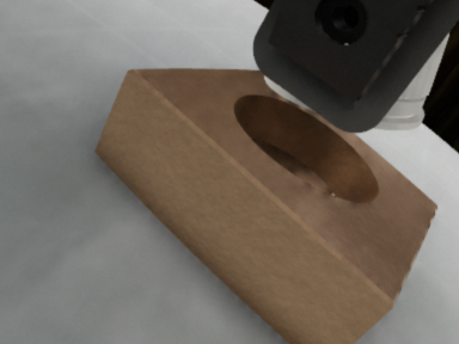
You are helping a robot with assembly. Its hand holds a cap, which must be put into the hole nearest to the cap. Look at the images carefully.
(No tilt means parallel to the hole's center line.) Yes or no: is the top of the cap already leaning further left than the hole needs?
yes
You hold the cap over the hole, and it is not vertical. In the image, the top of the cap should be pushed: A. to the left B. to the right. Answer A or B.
B
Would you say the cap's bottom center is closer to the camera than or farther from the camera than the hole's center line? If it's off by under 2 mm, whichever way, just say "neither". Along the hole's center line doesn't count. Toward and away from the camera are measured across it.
neither
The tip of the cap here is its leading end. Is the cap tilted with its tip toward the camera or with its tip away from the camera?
It's tilted 6° with its tip away from the camera.
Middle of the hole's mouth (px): [309, 142]
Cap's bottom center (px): [344, 93]
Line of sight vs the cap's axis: 74°
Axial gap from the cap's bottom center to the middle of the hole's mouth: 12.2 mm
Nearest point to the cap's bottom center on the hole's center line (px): [344, 94]
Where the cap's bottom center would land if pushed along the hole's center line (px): [309, 141]
